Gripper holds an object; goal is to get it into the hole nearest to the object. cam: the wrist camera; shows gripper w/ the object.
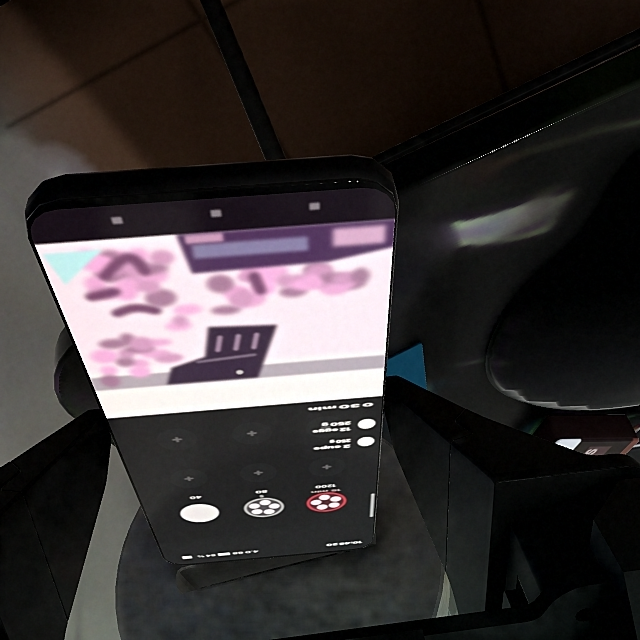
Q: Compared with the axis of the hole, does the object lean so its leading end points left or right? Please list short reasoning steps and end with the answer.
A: Leading end at x=269, y=548
50 mm back along its center line: x=258, y=476
If it were straight, that would be at x=229, y=485
The difference has a component of 28.0 px right
At about 3.23 px/mm, that's 28.0 / 3.23 = 8.7 mm
Its rear end leans asin(8.7 / 50) = 10° that way, so its leading end points left
Answer: left
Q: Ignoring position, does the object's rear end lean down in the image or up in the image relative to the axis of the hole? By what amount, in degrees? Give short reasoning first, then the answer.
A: Leading end at x=269, y=548
50 mm back along its center line: x=258, y=476
If it were straight, that would be at x=229, y=485
The difference has a component of 7.6 px up in the image
At about 3.06 px/mm, that's 7.6 / 3.06 = 2.5 mm
Its rear end leans asin(2.5 / 50) = 3° that way, so its leading end points down in the image
Answer: up, 3°
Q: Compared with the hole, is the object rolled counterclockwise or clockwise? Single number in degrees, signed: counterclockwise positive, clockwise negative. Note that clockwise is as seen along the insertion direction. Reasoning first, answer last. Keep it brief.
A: Across its leading end, its midline runs from x=177, y=556 to x=360, y=540
Matched to the hole, that would run from x=177, y=564 to x=359, y=532
So it's rolled about 5° clockwise
Answer: -5
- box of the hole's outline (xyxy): [176, 522, 374, 591]
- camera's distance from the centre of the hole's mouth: 28.6 cm
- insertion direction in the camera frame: [0.19, 0.61, 0.77]
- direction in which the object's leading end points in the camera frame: [0.02, 0.66, 0.75]
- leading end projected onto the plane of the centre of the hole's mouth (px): x=275, y=556
